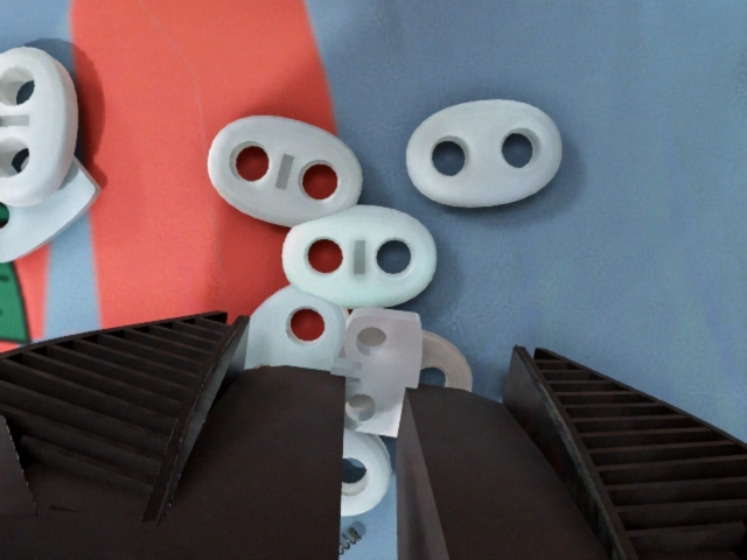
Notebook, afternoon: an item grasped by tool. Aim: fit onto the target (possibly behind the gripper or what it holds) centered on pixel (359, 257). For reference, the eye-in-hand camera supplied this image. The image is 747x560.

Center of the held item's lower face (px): [374, 366]
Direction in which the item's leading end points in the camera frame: [0.01, -0.34, 0.94]
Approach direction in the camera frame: [-0.02, -0.09, 1.00]
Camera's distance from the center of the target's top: 12.6 cm
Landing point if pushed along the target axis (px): [373, 360]

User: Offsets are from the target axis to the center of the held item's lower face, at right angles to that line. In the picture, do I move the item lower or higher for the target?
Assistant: Move it higher in the picture.

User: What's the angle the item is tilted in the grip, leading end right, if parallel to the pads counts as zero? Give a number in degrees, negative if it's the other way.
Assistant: 0

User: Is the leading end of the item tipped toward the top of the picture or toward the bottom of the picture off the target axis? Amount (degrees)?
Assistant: Up, 15 deg

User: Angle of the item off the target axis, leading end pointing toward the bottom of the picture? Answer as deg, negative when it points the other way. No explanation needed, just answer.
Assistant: -15
